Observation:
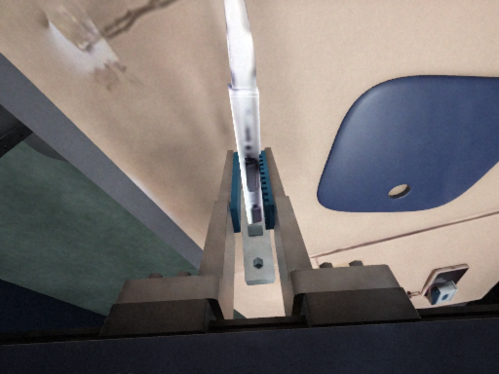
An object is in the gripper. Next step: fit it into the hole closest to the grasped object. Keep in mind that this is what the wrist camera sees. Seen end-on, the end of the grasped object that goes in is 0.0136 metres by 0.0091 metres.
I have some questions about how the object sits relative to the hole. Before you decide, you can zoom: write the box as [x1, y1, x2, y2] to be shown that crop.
[210, 170, 310, 270]
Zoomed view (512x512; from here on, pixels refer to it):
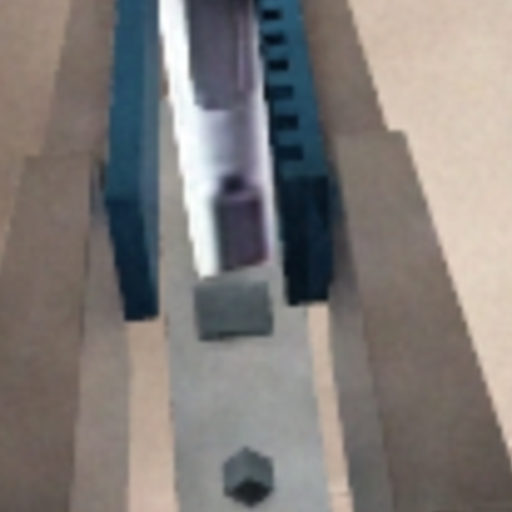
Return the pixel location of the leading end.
(232, 251)
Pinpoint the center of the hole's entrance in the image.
(233, 311)
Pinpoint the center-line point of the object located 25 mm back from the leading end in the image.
(226, 176)
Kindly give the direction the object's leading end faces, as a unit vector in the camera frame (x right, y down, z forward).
[0.06, 0.59, 0.80]
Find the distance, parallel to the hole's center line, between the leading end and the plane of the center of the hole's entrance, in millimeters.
Hard to tell from this far: probably 28 to 52 mm. A closer look would help.
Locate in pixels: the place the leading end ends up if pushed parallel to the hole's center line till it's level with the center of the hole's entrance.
(236, 307)
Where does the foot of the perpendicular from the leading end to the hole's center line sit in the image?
(228, 255)
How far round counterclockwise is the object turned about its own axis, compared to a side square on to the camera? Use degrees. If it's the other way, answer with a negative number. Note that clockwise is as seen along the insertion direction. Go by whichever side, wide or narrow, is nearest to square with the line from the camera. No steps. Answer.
+7
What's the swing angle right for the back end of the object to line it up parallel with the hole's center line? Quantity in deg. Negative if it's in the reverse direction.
0
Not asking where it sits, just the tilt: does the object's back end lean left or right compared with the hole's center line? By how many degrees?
0°
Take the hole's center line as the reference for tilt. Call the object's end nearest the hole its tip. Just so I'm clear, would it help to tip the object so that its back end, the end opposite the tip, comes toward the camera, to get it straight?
Yes
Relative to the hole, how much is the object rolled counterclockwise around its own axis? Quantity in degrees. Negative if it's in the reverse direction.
+6
